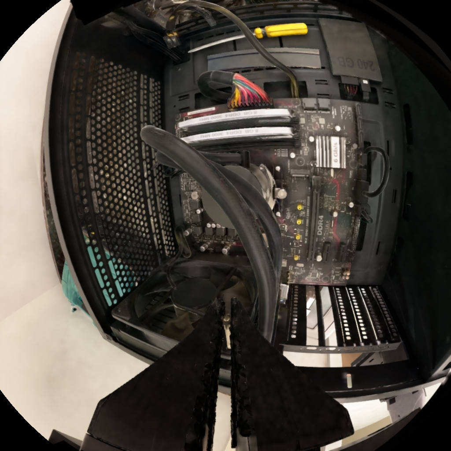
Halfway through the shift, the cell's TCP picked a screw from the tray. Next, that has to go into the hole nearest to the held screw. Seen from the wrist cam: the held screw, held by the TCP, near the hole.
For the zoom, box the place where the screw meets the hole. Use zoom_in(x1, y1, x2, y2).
zoom_in(170, 280, 270, 380)
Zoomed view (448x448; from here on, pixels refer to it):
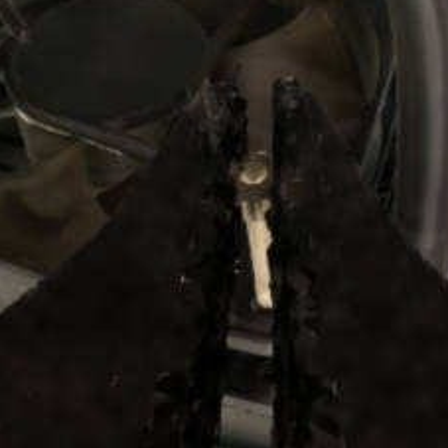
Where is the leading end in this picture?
(269, 298)
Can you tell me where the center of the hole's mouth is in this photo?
(266, 304)
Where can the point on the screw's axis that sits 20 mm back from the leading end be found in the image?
(261, 236)
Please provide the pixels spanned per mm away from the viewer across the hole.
5.0
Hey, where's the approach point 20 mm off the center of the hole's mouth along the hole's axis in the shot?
(259, 221)
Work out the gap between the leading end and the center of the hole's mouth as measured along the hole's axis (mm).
2
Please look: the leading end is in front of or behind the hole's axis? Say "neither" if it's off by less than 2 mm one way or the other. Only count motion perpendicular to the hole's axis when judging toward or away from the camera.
neither
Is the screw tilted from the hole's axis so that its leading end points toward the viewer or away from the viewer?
Away
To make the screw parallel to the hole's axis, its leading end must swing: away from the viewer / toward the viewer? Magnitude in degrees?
11 deg toward
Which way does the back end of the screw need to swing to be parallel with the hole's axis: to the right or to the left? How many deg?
1 deg right
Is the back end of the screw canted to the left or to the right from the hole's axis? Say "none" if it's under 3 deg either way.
none
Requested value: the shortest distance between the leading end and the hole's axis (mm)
1
